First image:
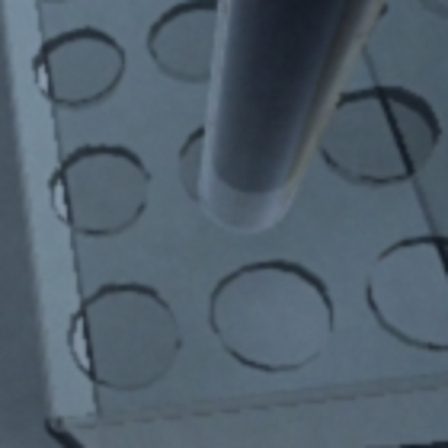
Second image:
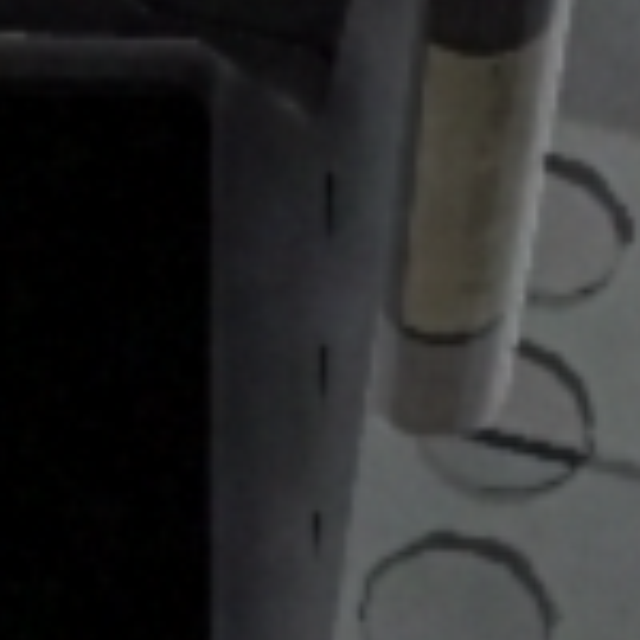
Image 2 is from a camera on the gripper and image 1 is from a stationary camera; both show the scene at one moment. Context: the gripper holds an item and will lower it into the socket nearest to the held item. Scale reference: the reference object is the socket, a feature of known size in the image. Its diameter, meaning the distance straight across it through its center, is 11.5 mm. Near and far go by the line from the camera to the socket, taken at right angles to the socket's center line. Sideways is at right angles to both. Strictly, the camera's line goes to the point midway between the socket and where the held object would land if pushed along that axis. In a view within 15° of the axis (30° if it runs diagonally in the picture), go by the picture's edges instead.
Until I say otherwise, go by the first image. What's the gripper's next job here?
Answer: Swing the item's upper end 3° left and 6° to the far side, pivoting on its leading end. Move the item 1.6 mm left and 4.9 mm to the far side. Then push it straight in.
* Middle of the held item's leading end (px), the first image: (244, 192)
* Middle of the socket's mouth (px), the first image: (231, 161)
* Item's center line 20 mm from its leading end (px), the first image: (264, 118)
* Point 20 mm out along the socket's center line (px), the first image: (236, 62)
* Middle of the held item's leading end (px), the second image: (432, 382)
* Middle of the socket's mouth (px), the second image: (504, 412)
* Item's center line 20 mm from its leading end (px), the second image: (452, 214)
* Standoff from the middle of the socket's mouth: 1.9 mm
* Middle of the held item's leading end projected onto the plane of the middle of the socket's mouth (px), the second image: (427, 395)
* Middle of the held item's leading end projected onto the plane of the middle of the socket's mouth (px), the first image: (243, 199)
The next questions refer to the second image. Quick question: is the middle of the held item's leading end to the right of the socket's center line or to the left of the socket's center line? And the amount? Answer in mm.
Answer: Left, 5.1 mm
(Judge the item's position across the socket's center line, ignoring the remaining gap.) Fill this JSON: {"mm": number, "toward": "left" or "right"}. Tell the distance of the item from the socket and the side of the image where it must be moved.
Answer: {"mm": 5.1, "toward": "right"}
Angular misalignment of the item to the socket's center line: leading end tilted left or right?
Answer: Right
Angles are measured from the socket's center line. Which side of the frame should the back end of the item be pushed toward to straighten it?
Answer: Right
